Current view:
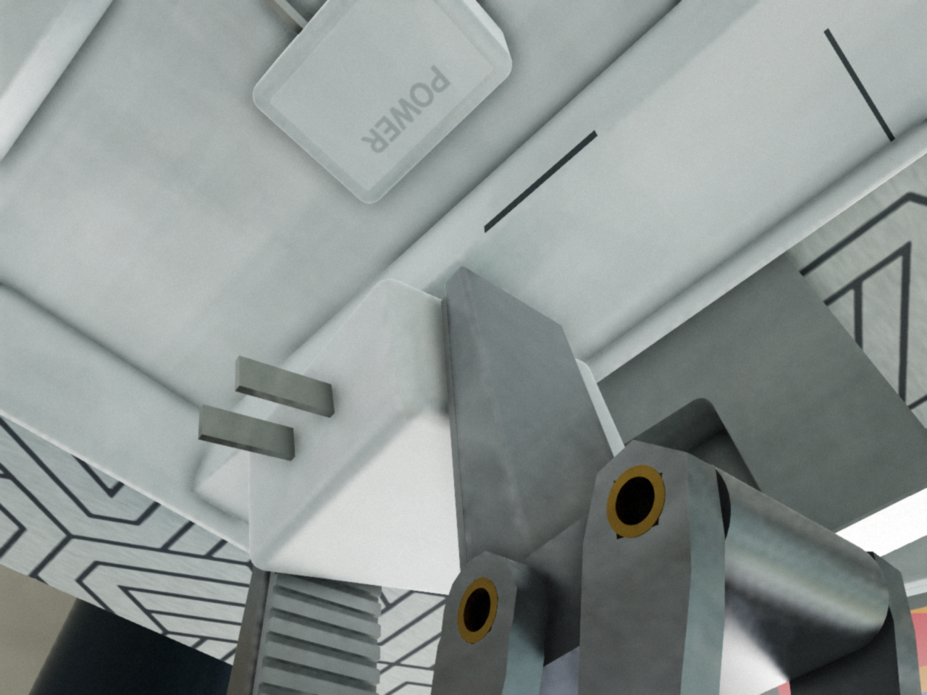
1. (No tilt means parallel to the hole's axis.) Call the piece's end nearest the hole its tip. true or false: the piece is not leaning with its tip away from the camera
true

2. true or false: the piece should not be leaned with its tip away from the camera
false

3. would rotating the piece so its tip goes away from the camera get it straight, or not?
yes

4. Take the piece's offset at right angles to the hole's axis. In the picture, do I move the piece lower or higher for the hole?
Move it higher in the picture.

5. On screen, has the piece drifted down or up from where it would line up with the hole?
Down

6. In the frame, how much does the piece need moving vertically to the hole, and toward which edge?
6.3 mm, toward the top edge

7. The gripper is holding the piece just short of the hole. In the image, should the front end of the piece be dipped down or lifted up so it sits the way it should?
down
